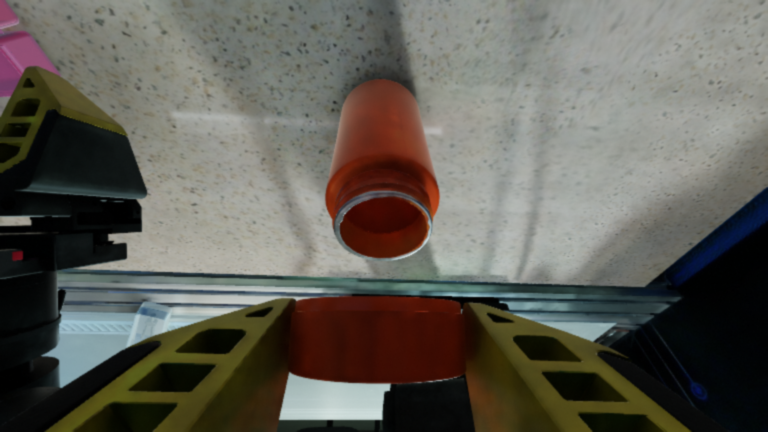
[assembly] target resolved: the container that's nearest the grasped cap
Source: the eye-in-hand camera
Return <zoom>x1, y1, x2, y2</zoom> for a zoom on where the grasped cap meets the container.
<zoom>260, 130, 540, 410</zoom>
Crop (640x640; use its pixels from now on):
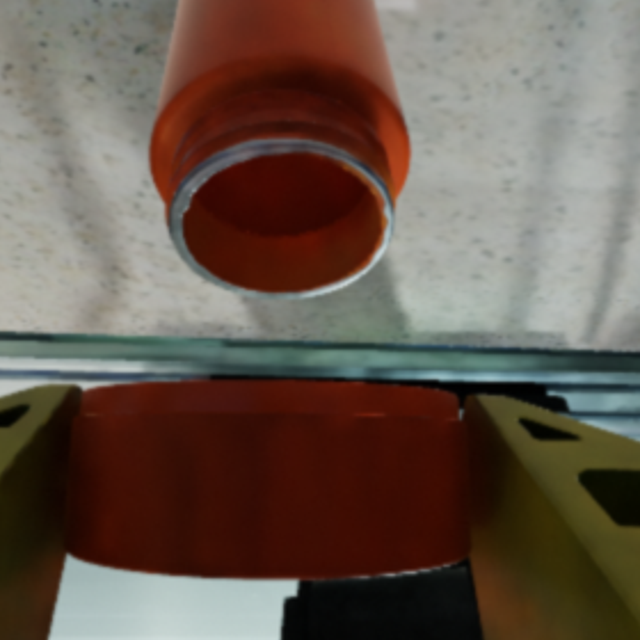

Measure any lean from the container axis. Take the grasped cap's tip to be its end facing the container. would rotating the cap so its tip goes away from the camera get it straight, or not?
yes

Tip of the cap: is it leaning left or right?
Right.

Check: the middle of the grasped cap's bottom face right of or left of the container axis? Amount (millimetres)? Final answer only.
left, 2 mm

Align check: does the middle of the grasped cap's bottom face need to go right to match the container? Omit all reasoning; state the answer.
yes

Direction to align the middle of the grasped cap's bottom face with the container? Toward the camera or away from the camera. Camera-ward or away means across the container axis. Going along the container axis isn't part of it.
away

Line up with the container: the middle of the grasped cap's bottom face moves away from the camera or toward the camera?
away

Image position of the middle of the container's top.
(281, 231)

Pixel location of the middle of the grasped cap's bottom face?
(270, 396)

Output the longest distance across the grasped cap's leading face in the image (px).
374 px

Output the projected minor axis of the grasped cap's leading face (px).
27 px

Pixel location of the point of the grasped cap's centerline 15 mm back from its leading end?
(268, 517)

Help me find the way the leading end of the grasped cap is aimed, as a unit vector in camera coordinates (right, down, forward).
[0.01, -0.94, 0.35]

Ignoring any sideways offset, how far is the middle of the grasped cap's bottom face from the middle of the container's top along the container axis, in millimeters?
36 mm

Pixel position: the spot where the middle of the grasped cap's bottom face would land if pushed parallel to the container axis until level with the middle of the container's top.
(269, 209)
